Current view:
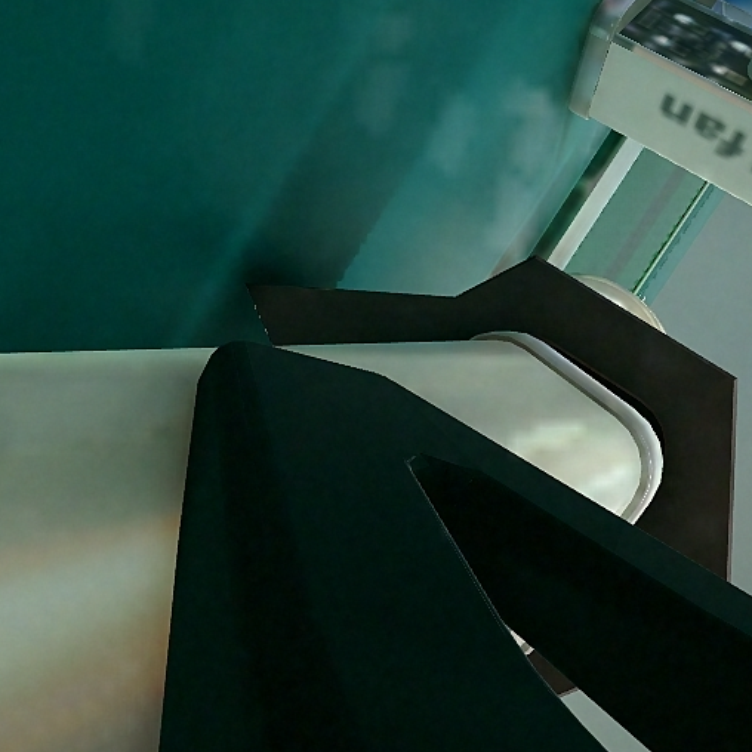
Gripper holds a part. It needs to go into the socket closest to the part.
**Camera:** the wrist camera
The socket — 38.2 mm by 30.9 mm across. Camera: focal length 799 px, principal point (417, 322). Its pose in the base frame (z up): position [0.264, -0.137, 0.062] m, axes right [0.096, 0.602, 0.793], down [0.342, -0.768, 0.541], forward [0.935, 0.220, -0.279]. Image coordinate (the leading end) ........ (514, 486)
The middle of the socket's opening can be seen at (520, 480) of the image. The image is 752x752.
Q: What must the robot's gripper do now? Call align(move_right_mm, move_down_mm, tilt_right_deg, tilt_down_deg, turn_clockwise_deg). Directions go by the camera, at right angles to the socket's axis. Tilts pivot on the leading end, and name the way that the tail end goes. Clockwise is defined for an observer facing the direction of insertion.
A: align(-0.1, -0.4, 16, -6, -2)
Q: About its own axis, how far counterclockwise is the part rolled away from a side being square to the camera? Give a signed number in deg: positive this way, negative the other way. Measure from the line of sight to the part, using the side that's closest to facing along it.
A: +30
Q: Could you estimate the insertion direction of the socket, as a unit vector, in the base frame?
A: [0.96, 0.26, 0.00]
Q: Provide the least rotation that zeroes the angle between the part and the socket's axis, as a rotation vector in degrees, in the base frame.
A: [-3, 9, -14]
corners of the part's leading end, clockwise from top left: (502, 308), (691, 447), (527, 668), (372, 517)
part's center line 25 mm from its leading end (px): (420, 526)
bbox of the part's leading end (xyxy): [372, 308, 691, 668]
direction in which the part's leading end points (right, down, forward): [0.51, 0.01, 0.86]
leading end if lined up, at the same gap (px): (513, 483)
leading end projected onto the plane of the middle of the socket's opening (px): (521, 483)
